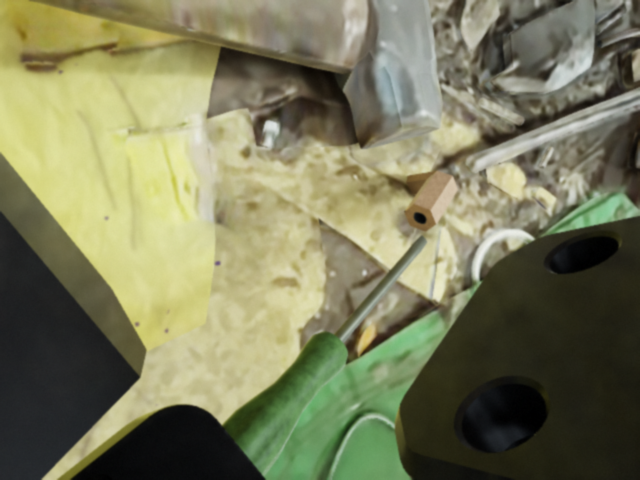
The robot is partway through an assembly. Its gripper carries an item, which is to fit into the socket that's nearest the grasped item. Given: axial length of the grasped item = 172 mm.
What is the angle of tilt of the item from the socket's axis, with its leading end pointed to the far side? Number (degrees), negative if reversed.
+1.4

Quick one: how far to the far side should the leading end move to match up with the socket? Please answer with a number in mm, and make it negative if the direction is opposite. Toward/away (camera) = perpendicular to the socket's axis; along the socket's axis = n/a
-0.5

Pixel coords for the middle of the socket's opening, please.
(420, 218)

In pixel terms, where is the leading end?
(424, 238)

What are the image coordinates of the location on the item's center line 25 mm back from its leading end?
(397, 270)

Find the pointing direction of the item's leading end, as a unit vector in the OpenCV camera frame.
[0.60, -0.54, 0.59]

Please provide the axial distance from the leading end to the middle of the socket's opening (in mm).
9.5

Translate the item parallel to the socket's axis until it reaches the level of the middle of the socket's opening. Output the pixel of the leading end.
(432, 226)

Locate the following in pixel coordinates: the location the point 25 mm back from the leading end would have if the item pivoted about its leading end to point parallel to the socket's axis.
(402, 274)
